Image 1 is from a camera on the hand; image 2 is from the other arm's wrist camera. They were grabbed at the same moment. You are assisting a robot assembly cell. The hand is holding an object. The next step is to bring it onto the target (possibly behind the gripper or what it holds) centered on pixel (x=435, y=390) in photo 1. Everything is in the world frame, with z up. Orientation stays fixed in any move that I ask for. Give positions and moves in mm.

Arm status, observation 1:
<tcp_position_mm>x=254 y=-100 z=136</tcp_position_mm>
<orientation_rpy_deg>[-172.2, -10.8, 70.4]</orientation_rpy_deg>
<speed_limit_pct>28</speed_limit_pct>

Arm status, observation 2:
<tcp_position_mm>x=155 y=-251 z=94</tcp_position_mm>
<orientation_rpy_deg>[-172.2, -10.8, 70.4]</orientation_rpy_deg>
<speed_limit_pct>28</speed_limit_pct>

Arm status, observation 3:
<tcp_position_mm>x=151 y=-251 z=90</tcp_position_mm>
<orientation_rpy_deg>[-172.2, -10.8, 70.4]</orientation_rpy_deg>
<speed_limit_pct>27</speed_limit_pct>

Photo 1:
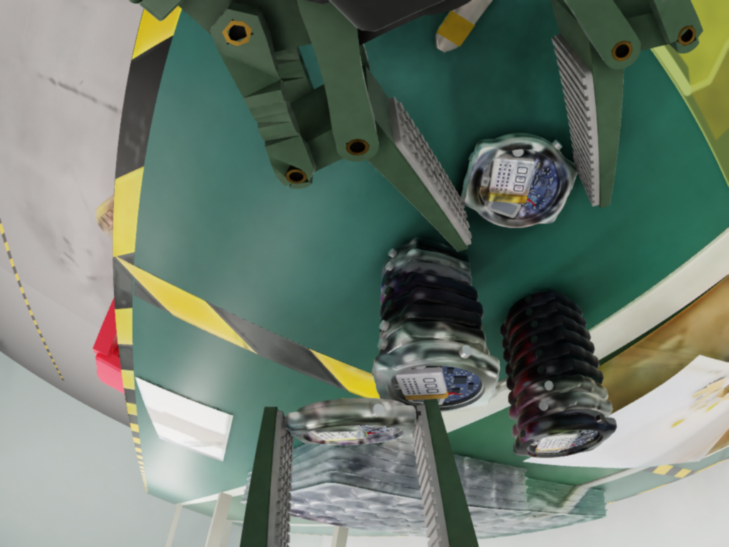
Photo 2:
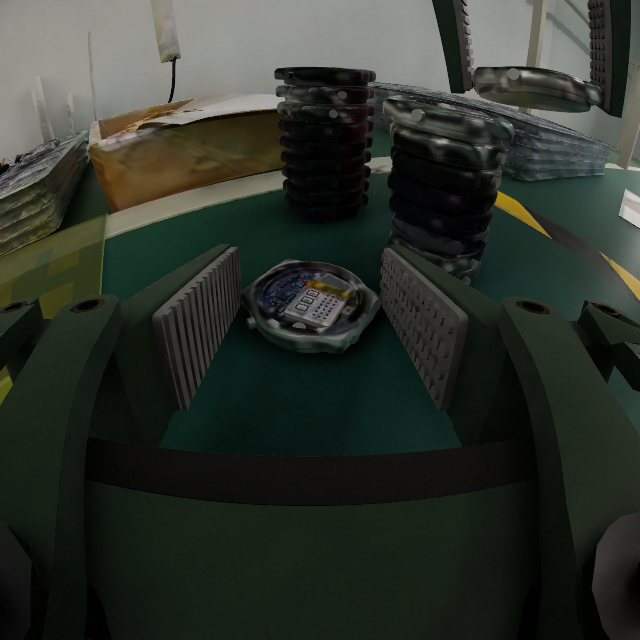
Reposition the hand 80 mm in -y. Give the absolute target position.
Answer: x=151 y=-331 z=90
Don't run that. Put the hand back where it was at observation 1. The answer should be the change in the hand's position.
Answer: x=103 y=151 z=46
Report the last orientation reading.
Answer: [-172.2, -10.8, 70.4]
